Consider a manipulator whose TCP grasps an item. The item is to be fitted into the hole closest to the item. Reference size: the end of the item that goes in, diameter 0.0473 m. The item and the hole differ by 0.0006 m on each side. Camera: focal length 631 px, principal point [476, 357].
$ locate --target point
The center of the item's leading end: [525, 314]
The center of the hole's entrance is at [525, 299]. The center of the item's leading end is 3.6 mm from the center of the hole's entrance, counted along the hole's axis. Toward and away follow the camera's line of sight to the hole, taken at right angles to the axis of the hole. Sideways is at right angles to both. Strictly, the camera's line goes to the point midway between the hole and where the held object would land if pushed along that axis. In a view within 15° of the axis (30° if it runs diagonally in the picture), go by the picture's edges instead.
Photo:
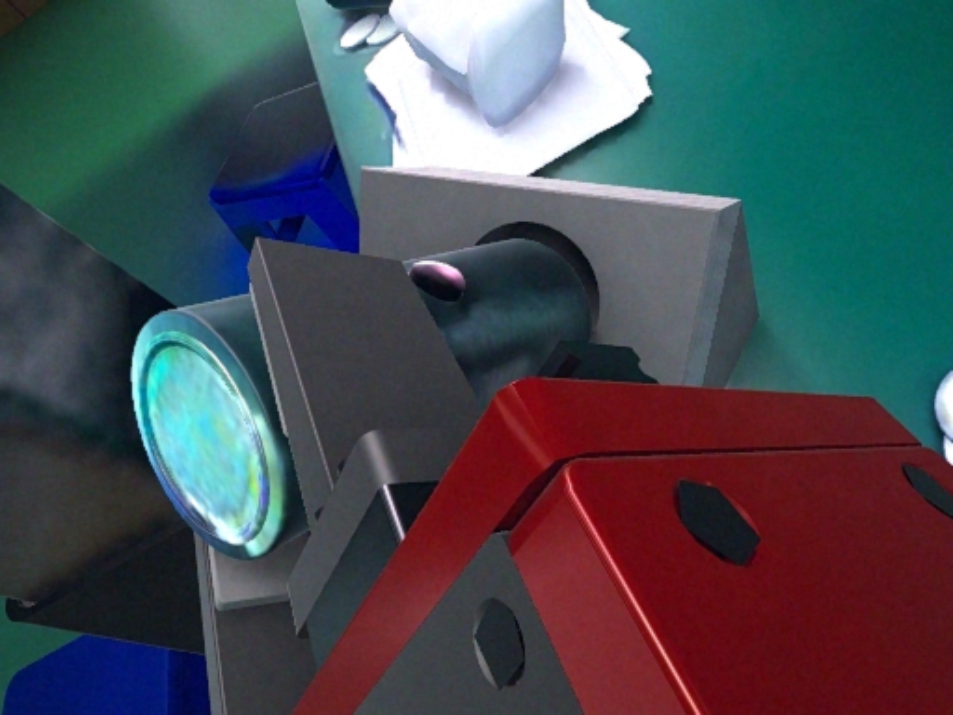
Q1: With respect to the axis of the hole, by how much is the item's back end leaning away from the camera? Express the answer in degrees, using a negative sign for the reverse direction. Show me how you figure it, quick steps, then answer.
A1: If it were straight, the item would be seen about 27° from end-on
It's seen about 35° from end-on
Its back end leans 35 - 27 = 8° away from the camera, so its leading end points towards the camera
Final answer: 8
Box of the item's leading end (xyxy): [465, 238, 593, 386]
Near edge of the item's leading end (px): [585, 284]
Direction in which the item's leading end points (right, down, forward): [0.59, -0.26, 0.76]
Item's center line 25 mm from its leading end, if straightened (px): [489, 333]
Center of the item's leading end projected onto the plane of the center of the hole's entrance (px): [529, 312]
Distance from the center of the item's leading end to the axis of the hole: 4.2 mm
